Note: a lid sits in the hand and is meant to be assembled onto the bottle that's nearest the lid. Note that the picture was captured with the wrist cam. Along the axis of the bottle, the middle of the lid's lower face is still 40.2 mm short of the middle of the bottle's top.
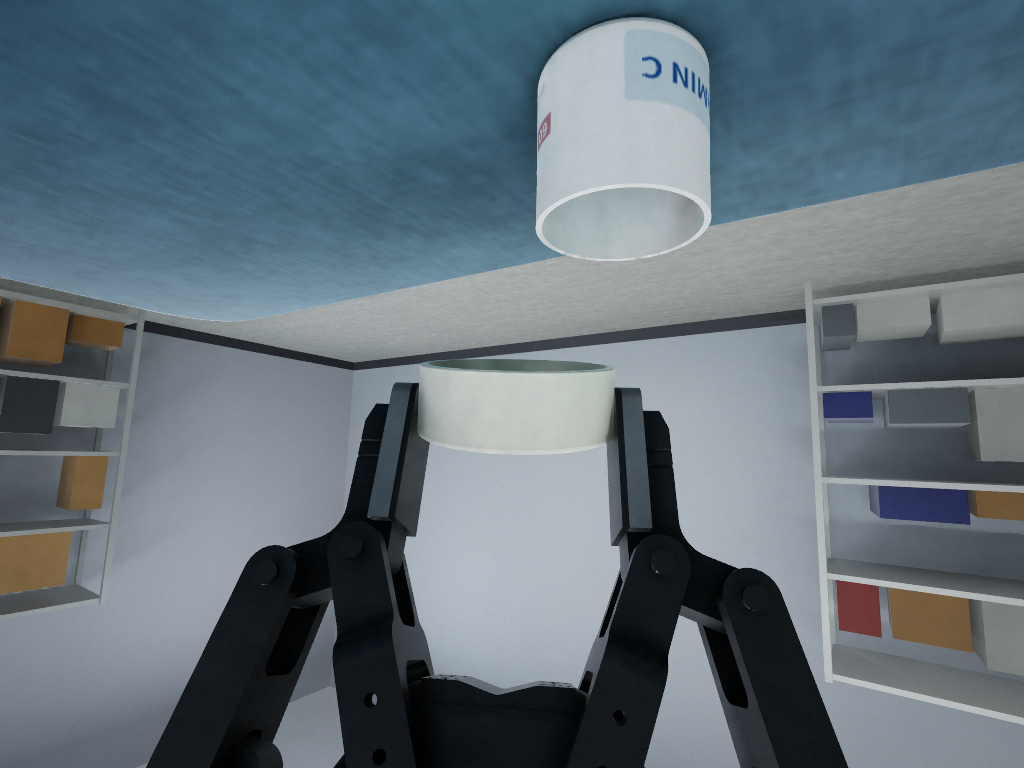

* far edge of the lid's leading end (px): (525, 359)
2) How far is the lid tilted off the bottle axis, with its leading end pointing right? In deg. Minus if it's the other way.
1
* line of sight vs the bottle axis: 65°
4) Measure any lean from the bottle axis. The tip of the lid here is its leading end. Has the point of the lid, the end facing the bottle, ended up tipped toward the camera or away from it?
Toward the camera
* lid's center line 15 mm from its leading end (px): (516, 417)
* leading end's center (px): (517, 364)
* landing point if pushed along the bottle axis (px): (521, 226)
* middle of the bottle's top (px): (620, 228)
